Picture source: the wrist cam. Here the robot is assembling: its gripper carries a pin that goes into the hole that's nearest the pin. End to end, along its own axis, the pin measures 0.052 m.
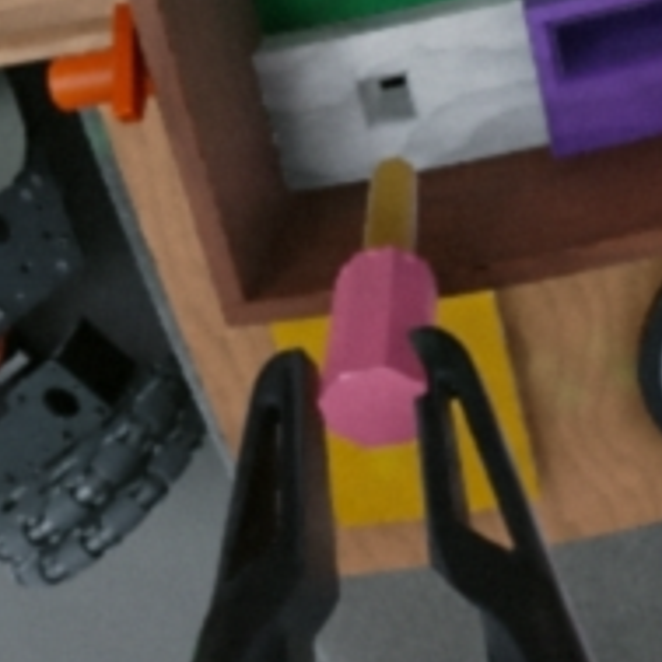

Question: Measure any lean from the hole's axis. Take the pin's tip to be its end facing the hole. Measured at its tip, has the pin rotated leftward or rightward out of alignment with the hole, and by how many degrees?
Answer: Leftward, 3°
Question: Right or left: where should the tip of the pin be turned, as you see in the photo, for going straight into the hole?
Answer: right
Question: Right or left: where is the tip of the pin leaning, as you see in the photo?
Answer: left
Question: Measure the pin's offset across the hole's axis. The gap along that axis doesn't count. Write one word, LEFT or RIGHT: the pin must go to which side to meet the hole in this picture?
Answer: LEFT
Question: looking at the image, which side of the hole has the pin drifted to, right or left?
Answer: right
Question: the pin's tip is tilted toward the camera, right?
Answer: yes
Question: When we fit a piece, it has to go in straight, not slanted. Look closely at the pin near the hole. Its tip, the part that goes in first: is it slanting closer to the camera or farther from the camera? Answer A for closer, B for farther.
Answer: A
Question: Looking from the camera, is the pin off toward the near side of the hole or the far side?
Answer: Far side
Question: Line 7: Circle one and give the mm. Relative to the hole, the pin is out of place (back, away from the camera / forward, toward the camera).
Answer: Back, away from the camera, 2 mm
